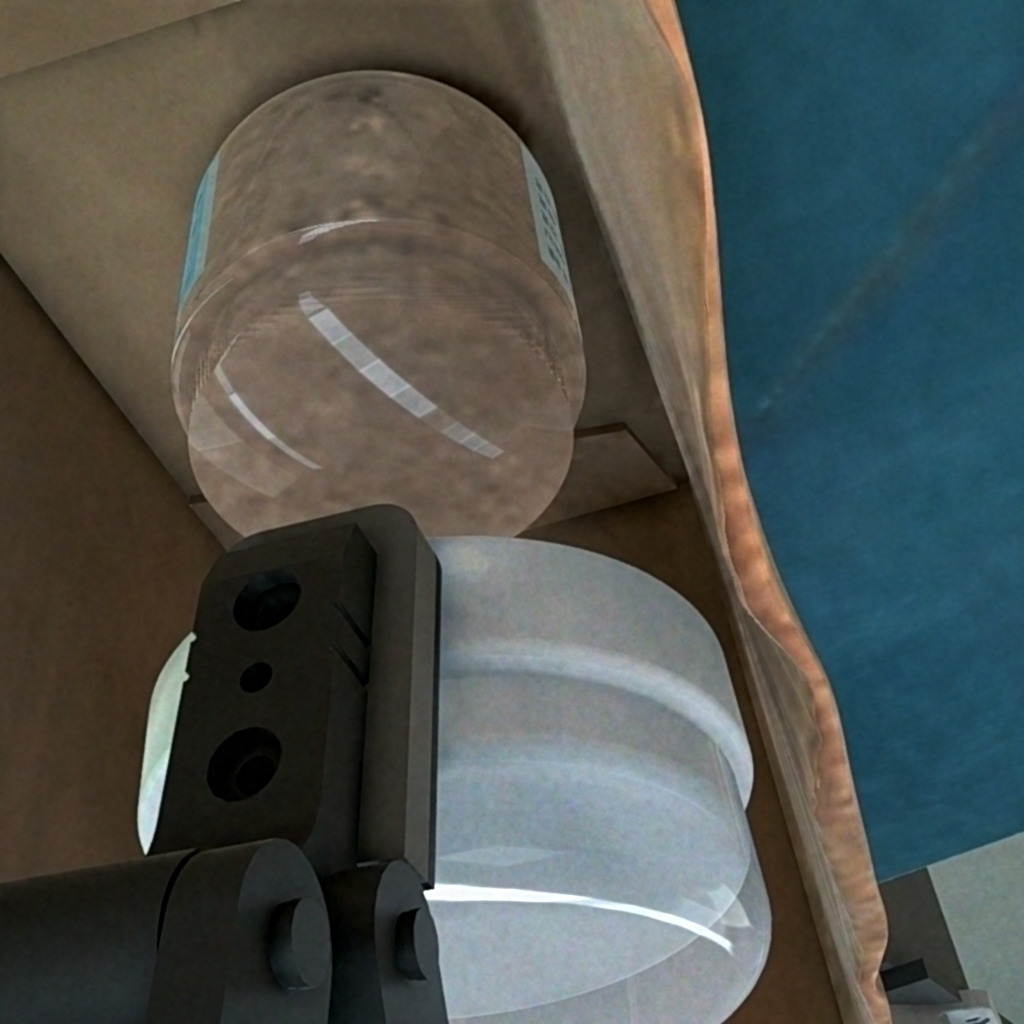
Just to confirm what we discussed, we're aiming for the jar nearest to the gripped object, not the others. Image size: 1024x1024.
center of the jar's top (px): x=384, y=455
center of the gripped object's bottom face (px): x=445, y=724
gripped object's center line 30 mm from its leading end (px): x=464, y=961
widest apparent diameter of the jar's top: 384 px
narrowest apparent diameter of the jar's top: 276 px
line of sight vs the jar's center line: 45°
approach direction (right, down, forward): [-0.09, -0.73, 0.67]
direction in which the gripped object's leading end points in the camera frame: [-0.11, -0.73, 0.67]
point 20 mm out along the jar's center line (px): x=386, y=549
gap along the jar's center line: 56 mm
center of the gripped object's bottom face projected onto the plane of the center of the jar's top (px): x=426, y=418
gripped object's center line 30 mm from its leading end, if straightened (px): x=460, y=962
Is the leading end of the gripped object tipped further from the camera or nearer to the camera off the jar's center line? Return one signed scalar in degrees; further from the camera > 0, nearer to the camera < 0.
0
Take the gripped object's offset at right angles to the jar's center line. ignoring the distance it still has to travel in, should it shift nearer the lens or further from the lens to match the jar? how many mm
further from the lens, 8 mm
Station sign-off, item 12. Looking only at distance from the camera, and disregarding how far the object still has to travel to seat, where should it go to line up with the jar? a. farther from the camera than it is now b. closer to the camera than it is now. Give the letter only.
a
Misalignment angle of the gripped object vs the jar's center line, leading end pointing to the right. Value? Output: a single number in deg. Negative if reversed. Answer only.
-1
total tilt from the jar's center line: 1°
